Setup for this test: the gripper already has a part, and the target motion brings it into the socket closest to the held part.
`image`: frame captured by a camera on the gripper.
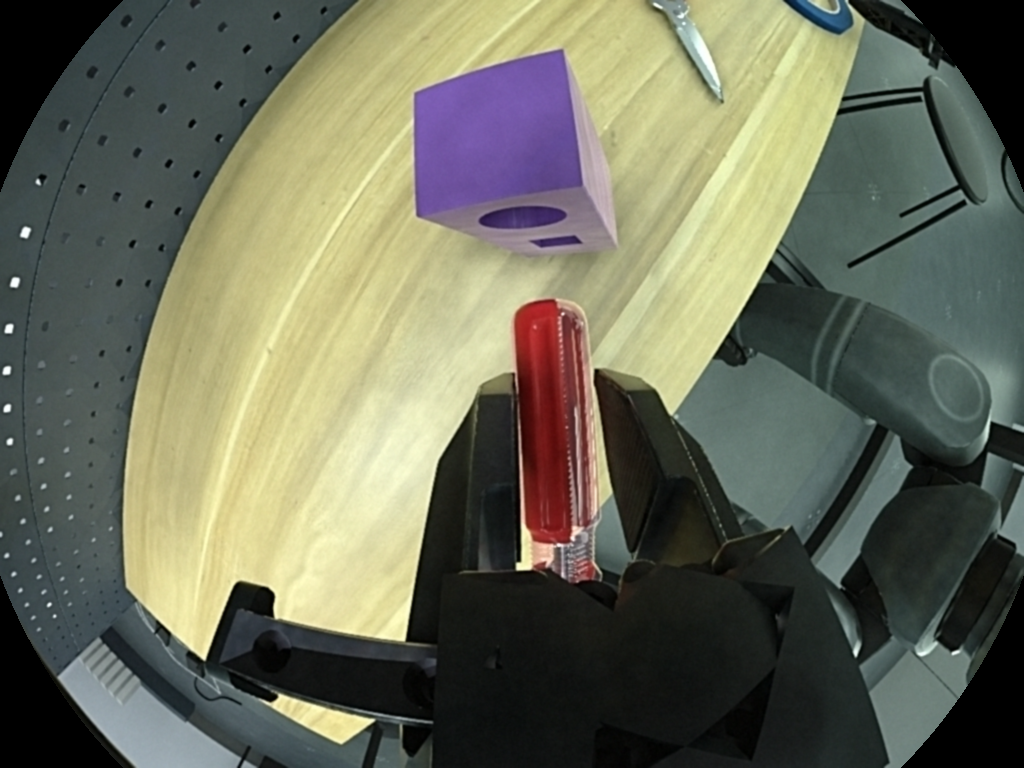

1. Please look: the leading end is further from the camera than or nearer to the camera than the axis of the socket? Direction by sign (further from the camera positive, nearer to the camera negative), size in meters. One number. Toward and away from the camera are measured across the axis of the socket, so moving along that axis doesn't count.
0.0079

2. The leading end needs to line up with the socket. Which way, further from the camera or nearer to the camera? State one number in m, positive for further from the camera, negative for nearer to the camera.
-0.0079

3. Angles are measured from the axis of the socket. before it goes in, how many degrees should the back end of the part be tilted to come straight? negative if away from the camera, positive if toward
-17°

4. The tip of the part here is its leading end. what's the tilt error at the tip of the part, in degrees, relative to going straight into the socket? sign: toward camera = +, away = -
-17°

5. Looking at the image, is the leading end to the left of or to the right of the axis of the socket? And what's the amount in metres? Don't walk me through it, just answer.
right, 0.0049 m

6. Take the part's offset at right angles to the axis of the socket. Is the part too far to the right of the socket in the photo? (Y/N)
Y

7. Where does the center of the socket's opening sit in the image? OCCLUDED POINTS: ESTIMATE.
(522, 218)

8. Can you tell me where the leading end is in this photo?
(547, 306)

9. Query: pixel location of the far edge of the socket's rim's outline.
(524, 228)

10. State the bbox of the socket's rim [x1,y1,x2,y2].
[478, 205, 567, 229]

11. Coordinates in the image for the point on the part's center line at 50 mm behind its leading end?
(558, 480)

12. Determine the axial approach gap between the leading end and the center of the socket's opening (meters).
0.0247 m

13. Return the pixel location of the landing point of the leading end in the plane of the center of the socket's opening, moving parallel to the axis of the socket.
(540, 224)
